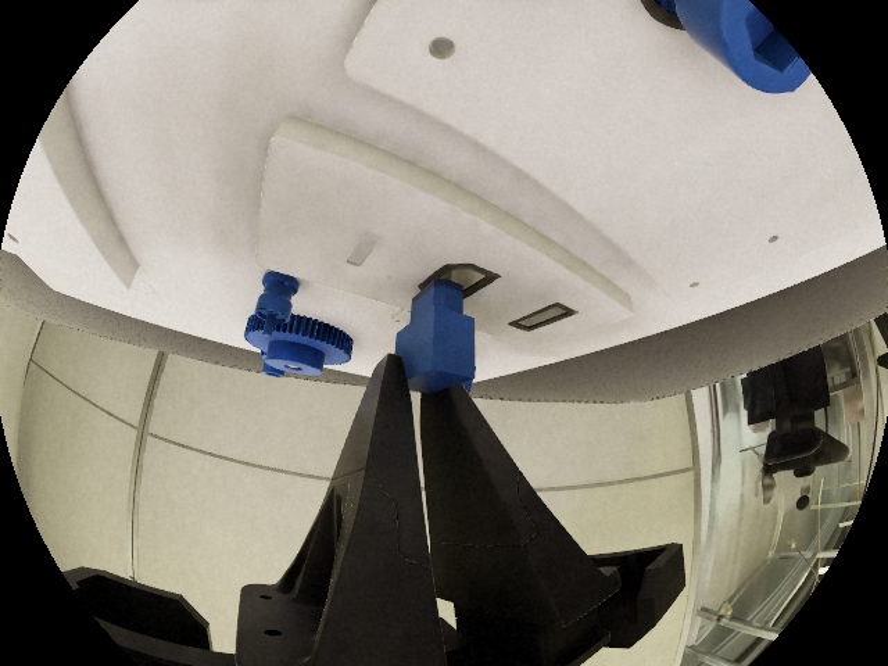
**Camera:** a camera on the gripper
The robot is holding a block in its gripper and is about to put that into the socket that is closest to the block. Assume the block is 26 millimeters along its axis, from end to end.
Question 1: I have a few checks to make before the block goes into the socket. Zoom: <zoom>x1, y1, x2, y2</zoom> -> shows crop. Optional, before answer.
<zoom>350, 240, 550, 440</zoom>
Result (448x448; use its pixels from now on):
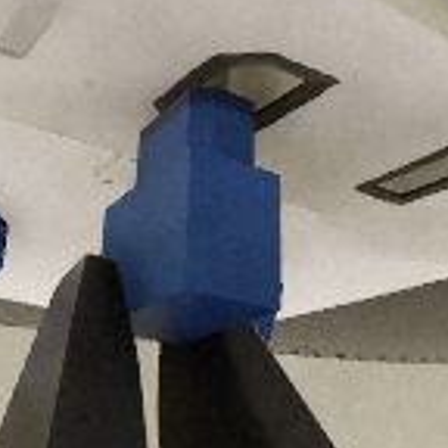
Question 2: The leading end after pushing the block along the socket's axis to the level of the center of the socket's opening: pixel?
(191, 106)
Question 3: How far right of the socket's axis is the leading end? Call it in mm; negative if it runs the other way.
-5
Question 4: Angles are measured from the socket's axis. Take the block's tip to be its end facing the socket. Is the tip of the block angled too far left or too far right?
Too far left
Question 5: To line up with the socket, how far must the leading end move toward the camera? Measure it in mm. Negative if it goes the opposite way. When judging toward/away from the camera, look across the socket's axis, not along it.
2
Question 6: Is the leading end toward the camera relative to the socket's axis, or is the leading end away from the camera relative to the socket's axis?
away
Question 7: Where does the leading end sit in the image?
(190, 120)
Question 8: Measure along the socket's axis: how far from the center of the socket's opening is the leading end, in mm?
2 mm
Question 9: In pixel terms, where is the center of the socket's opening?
(234, 99)
